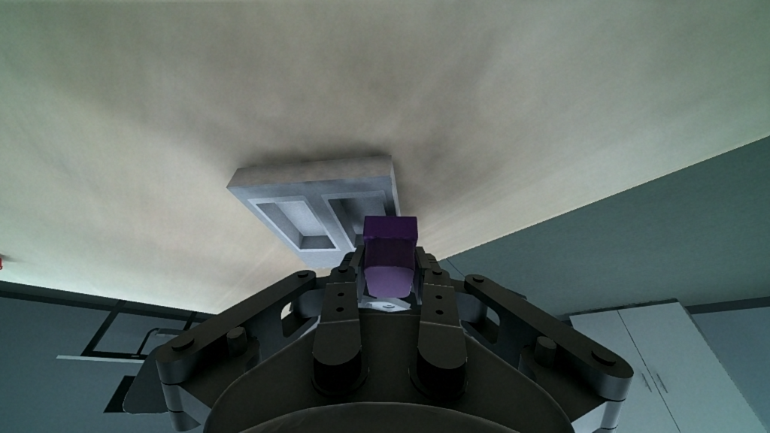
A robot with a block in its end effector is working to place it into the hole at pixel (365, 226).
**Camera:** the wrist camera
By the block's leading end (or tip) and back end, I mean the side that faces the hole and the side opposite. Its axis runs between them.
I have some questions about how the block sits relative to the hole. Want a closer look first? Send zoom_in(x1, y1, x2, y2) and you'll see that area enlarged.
zoom_in(280, 170, 450, 340)
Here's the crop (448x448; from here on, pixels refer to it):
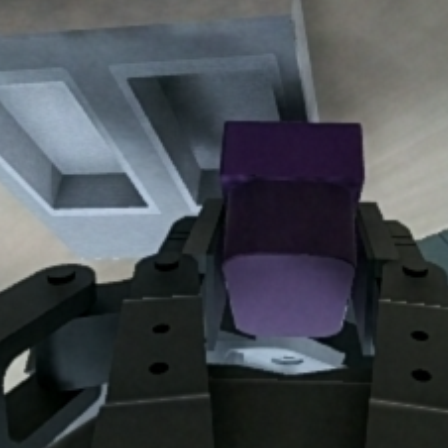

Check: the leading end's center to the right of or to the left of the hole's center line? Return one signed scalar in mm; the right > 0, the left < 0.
18.6

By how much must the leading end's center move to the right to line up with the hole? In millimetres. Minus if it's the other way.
-18.6

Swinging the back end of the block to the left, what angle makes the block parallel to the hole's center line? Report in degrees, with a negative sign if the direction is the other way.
1

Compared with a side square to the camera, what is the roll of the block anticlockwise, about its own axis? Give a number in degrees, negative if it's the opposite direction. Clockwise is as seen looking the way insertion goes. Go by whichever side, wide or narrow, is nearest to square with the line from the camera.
0

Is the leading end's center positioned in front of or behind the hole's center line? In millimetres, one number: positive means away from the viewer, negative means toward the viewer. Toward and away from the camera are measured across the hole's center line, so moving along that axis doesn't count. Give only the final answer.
3.4

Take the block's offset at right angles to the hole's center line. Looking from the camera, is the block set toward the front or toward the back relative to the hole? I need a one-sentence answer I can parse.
It is set toward the back.

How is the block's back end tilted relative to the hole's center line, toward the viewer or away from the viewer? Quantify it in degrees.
0°

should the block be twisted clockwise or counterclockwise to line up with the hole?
counterclockwise

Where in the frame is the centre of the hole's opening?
(225, 149)

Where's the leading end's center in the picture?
(290, 186)

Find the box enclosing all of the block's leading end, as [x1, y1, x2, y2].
[223, 118, 362, 235]

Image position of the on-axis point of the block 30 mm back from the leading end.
(288, 295)

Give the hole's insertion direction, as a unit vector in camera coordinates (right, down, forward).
[0.05, -0.82, 0.58]

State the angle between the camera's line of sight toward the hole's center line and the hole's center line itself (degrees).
58°

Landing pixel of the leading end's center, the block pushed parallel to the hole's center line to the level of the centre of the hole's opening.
(291, 161)

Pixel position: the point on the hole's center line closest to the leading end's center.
(222, 175)
